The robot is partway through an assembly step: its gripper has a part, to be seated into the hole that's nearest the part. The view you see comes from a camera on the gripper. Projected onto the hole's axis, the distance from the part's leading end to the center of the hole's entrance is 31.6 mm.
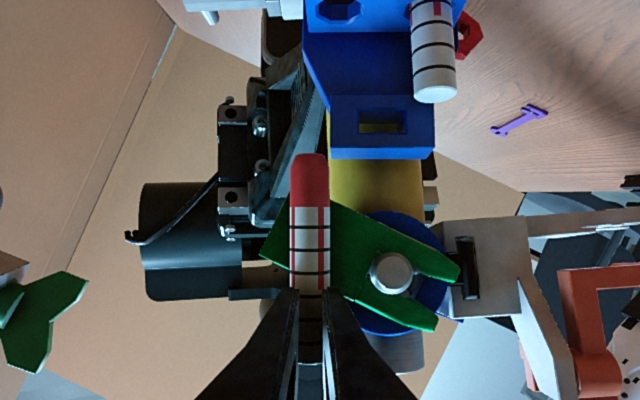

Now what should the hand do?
Tilt the part's tail end 6° toward the viewer, pivoting on its leading end. Shift the part 6.9 mm to the right and 6.3 mm toward the viewer. Then push it straight in.
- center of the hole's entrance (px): (339, 10)
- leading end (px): (309, 154)
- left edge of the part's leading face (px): (292, 155)
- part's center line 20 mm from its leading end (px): (309, 242)
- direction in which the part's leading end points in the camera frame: [0.00, -1.00, 0.04]
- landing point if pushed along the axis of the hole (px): (309, 26)
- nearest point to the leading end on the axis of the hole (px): (340, 147)
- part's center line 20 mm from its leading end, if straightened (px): (309, 242)
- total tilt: 6°
